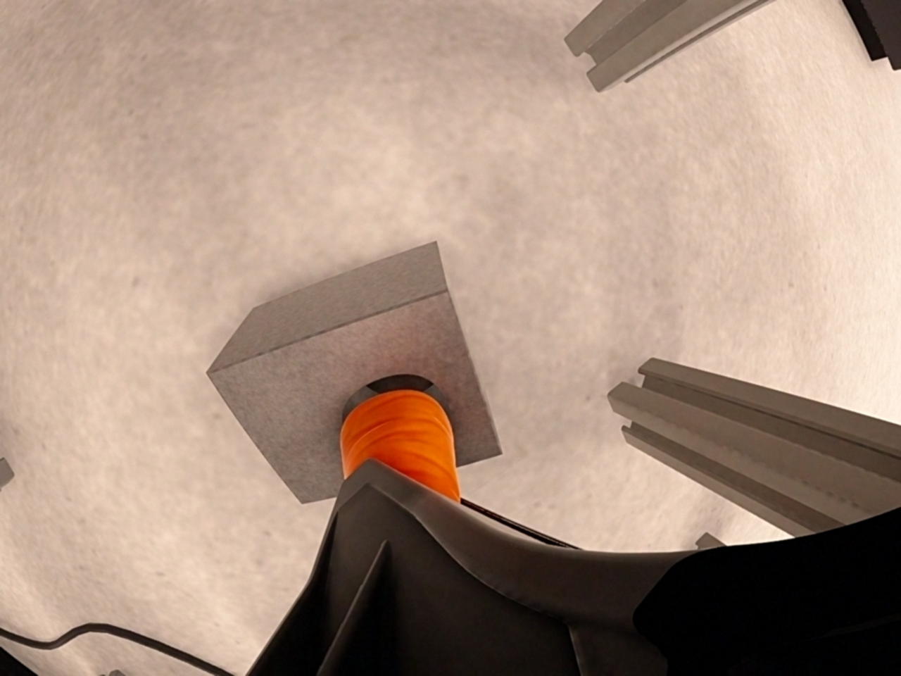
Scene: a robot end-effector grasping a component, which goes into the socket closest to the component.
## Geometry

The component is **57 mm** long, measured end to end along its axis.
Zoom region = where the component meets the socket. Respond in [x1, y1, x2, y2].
[290, 270, 520, 500]
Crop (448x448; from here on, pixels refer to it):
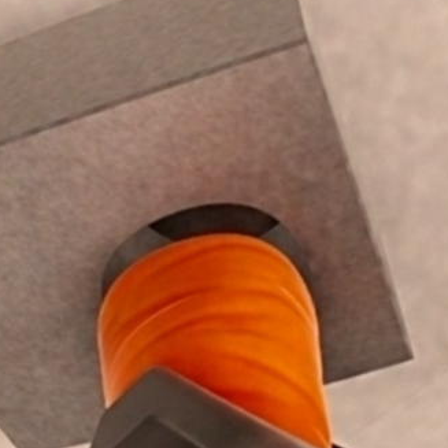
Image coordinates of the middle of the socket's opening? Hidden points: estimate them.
(207, 293)
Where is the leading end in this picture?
(207, 319)
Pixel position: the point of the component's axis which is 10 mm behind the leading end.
(210, 365)
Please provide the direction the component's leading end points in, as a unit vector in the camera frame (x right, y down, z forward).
[-0.14, -0.42, 0.90]
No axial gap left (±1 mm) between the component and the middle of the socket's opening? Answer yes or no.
no
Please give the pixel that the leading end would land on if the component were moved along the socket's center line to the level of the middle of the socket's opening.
(207, 294)
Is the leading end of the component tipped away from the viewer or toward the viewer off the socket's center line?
away
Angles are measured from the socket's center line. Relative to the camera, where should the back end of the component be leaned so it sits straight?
Away from the camera
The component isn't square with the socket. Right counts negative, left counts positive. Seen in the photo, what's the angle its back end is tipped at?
-2.7°
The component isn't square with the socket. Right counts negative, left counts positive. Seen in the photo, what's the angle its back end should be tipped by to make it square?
2.7°
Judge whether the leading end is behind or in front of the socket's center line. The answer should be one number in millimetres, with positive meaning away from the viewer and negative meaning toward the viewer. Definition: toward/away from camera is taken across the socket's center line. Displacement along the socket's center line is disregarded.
0.3
